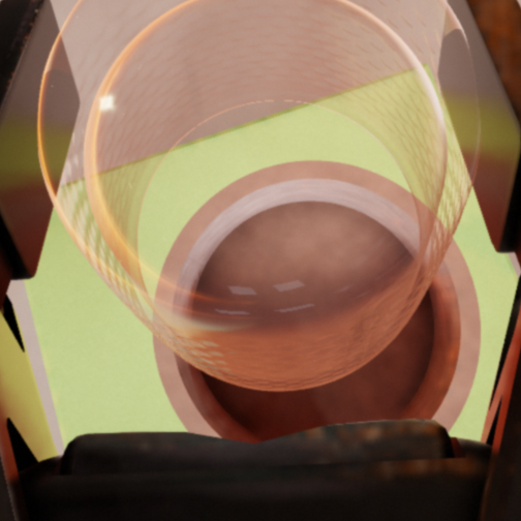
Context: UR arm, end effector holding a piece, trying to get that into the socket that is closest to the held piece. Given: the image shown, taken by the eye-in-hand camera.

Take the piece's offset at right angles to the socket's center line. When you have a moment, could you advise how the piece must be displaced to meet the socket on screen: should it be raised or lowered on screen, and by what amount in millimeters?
Lowered, 21.8 mm
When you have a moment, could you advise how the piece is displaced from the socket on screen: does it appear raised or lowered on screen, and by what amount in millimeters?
Raised, 21.8 mm
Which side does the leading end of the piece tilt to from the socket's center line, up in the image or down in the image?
Down
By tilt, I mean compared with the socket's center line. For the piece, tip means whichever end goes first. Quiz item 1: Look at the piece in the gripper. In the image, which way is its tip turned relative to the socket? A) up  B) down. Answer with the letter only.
B
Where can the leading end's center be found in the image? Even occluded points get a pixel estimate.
(277, 232)
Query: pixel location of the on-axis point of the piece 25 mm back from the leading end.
(273, 210)
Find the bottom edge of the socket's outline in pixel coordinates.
(317, 475)
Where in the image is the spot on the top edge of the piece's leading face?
(276, 93)
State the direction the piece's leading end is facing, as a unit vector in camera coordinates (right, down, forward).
[0.06, 0.31, 0.95]
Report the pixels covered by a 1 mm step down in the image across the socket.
3.8
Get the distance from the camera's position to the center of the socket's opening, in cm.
19.9 cm
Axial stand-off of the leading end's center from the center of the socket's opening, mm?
Unclear from nearly end-on: about 4 to 25 mm. A side view would help.
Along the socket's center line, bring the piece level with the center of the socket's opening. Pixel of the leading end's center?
(278, 239)
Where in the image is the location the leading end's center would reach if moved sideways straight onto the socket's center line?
(315, 319)
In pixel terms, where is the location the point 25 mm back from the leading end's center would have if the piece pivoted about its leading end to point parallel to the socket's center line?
(274, 218)
